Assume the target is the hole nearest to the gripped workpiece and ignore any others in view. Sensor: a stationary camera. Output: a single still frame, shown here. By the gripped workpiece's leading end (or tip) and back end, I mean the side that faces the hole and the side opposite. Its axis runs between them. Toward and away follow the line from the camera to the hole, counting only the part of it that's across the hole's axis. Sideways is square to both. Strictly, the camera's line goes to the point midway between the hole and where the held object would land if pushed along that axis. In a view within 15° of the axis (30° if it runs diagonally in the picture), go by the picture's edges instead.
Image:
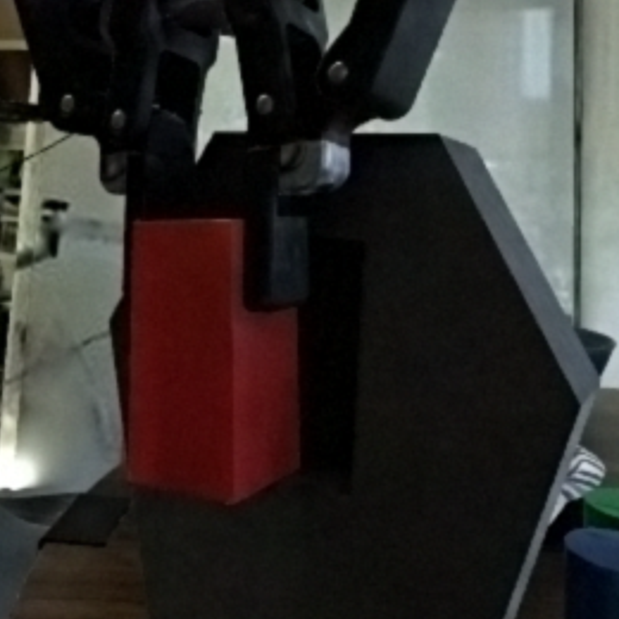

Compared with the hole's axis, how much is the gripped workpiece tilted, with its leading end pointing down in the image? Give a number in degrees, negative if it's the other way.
-1

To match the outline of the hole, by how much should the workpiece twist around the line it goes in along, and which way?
Clockwise, 5°.

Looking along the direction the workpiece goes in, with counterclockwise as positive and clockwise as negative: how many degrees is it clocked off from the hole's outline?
5°

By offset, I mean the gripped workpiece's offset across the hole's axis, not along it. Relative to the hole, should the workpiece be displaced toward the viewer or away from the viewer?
Toward the viewer

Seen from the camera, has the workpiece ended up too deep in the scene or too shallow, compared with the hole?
Too deep

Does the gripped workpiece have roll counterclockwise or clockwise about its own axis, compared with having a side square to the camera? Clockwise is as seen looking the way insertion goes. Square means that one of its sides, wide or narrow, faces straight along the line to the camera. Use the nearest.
Clockwise
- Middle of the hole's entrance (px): (301, 355)
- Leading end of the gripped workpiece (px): (249, 336)
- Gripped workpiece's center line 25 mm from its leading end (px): (189, 350)
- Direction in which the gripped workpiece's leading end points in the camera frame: [0.52, 0.12, 0.84]
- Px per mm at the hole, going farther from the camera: 3.4
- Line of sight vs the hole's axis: 29 degrees
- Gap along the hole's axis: 9 mm
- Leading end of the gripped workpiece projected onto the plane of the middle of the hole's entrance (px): (267, 332)
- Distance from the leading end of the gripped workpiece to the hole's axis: 12 mm
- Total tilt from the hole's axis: 2 degrees
